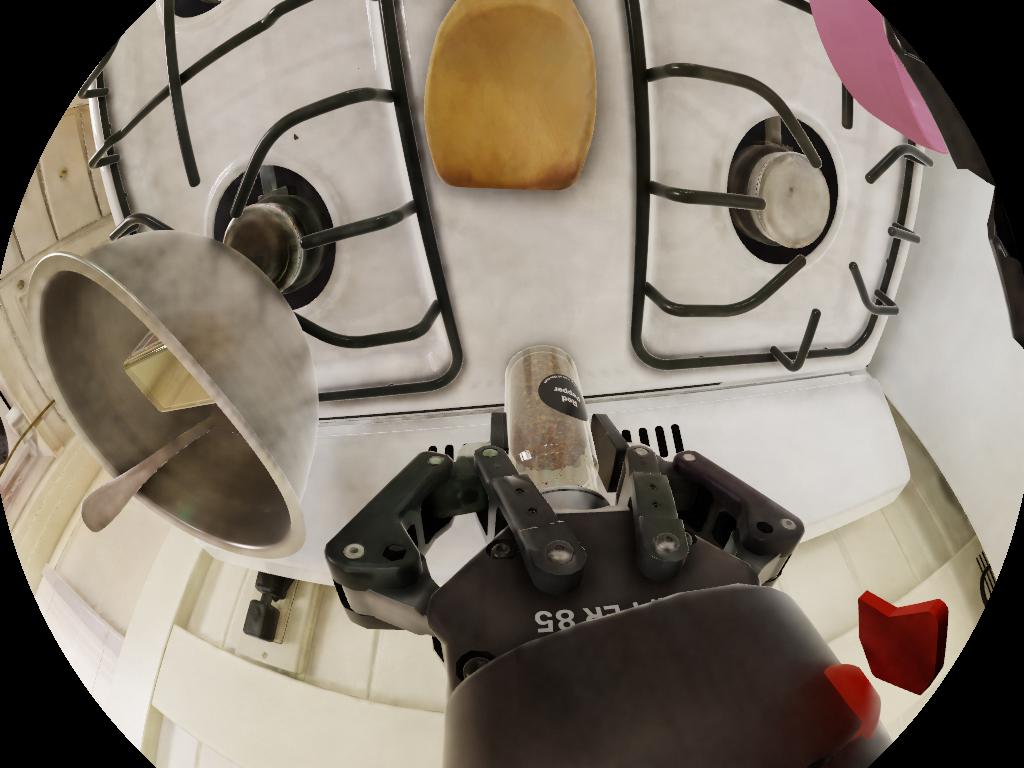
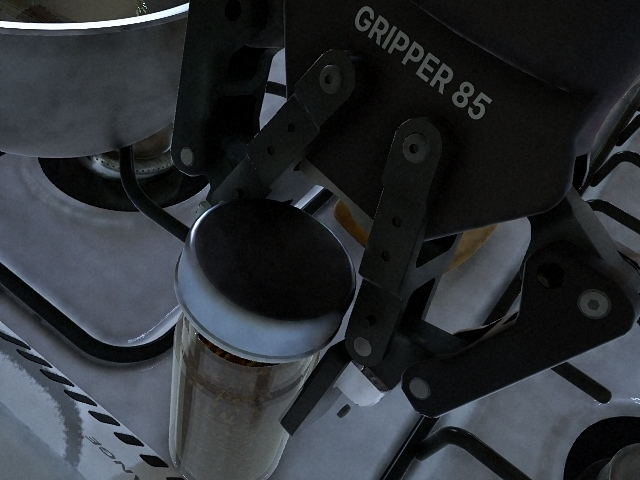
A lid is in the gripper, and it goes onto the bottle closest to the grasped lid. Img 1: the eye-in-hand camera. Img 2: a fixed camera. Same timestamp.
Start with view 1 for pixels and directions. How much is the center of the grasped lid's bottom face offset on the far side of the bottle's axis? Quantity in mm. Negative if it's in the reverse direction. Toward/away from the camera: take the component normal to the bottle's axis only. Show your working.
View 1: leading end at (557, 523), bottle at (554, 504)
View 2: leading end at (260, 290), bottle at (255, 309)
Let g be the gap along the axis, d the offset away from view 1's camera, and s the offset to the right in view 1
s ≈ 0.5 mm
In view 1 it looks 8.2 mm out along the axis: 0.85 g + 0.53 d = 8.2
In view 2 it looks 5.1 mm out along the axis: 0.56 g - 0.73 d - 0.38 s = 5.1
Solving: g = 9.6 mm, d = 0.1 mm
Answer: 0.1
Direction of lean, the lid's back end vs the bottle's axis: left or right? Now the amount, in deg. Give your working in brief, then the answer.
Leading end at (557, 523)
10 mm back along its center line: (560, 543)
If it were straight, that would be at (558, 545)
The difference has a component of 1.5 px right
At about 2.56 px/mm, that's 1.5 / 2.56 = 0.6 mm
Its back end leans asin(0.6 / 10) = 3° that way, so its leading end points left
Answer: Right, 3°
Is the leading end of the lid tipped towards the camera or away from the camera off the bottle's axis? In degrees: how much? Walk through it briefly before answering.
Leading end at (557, 523)
10 mm back along its center line: (560, 543)
If it were straight, that would be at (558, 545)
The difference has a component of 1.7 px towards the camera
At about 1.07 px/mm, that's 1.7 / 1.07 = 1.6 mm
Its back end leans asin(1.6 / 10) = 9° that way, so its leading end points away from the camera
Answer: Away, 9°
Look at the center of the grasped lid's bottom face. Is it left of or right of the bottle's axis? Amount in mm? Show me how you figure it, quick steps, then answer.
Leading end at (557, 523), bottle at (554, 504)
Gap along the axis ≈ 9.5 mm
Pushed straight on, it lands at (555, 504)
Its miss has a component of 1.1 px right
Scale that way ≈ 2.36 px/mm
Offset = 1.1 / 2.36 = 0.5 mm
Answer: Right, 0.5 mm
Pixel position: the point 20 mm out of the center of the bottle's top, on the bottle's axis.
(557, 546)
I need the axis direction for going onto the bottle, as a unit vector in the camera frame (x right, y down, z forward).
[0.00, -0.62, 0.78]
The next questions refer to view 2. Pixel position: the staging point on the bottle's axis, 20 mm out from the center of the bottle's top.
(264, 265)
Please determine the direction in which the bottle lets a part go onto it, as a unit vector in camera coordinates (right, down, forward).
[-0.20, 0.64, 0.75]
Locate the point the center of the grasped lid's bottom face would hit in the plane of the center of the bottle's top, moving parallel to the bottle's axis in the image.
(256, 310)
